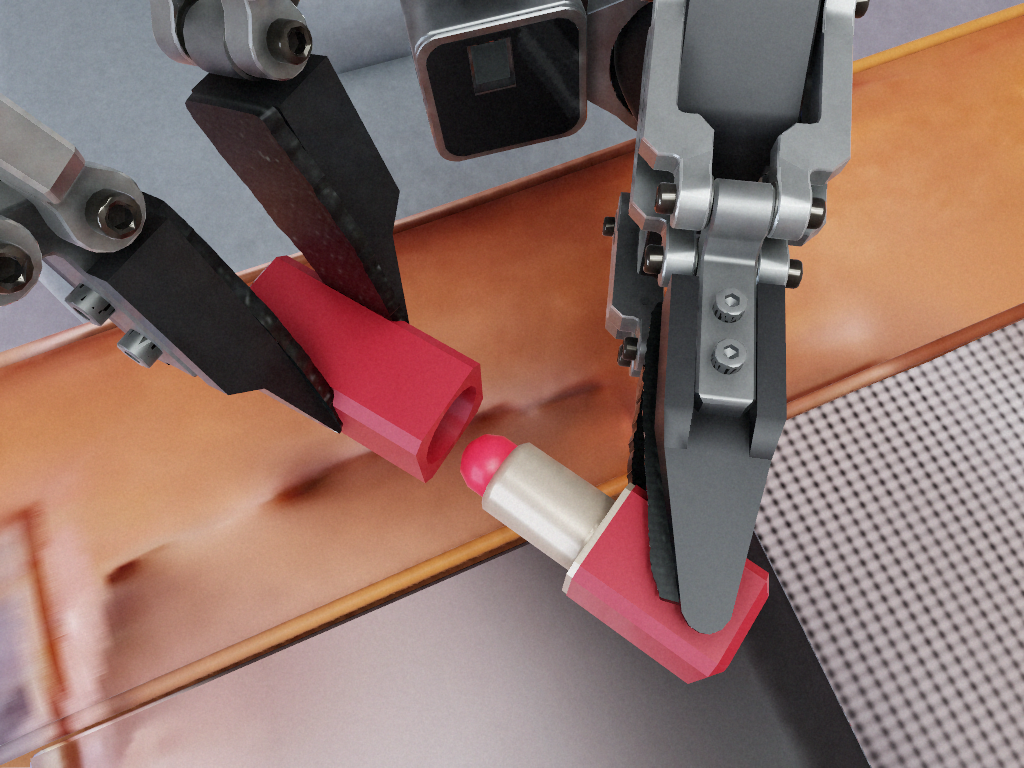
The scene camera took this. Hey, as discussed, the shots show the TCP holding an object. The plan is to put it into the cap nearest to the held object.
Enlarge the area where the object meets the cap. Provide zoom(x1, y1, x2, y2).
zoom(420, 350, 700, 630)
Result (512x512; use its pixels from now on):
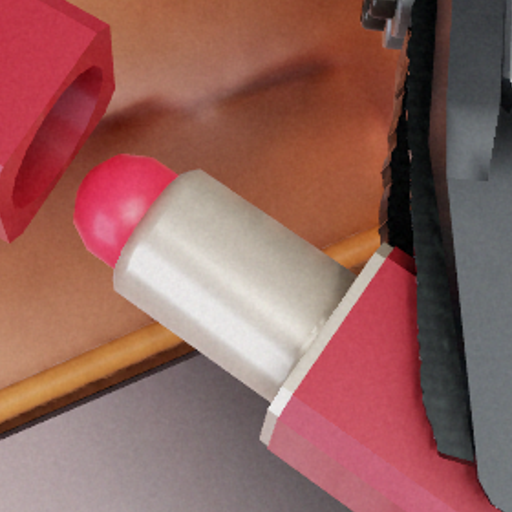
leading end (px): [87, 181]
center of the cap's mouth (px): [58, 137]
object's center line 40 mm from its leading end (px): [408, 405]
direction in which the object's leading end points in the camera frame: [-0.81, -0.53, 0.25]
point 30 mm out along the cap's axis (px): [316, 288]
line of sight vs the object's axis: 75 degrees
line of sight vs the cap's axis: 75 degrees
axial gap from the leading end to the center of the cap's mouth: 3.3 mm
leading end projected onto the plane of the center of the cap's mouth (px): [61, 165]
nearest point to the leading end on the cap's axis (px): [85, 153]
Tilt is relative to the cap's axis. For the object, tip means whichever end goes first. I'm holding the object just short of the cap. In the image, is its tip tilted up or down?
Up
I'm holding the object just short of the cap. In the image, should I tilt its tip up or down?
Down
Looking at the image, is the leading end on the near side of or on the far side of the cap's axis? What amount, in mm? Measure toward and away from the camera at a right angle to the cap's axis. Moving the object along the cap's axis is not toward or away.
far side, 7.3 mm
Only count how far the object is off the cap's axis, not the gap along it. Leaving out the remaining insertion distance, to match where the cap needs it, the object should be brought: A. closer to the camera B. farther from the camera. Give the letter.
A
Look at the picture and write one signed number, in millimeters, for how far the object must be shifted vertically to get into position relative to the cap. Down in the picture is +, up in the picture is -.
-2.4 mm
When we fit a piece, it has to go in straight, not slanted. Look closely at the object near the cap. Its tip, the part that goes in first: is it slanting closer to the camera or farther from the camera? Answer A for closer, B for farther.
B
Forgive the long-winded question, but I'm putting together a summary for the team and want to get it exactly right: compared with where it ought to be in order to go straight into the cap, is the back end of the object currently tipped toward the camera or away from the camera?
Toward
